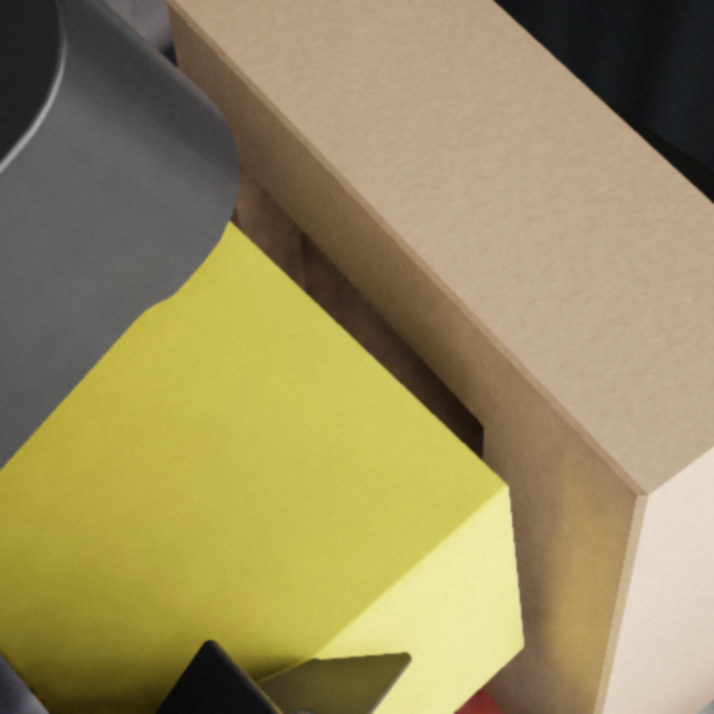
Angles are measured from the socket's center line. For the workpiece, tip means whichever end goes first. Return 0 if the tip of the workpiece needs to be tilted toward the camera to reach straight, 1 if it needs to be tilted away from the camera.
1
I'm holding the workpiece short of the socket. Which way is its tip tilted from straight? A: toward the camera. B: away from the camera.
A
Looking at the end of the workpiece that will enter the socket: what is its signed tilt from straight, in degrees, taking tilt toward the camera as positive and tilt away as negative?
3.4°
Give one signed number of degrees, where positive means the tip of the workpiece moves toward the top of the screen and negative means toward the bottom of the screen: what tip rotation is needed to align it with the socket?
-6.0
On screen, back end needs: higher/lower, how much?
Higher, 6.0°
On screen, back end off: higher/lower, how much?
Lower, 6.0°
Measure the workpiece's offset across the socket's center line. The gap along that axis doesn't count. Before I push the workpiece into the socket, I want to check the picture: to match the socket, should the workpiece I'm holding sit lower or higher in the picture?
higher
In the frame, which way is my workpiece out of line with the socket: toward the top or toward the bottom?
bottom
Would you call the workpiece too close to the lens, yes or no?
Yes
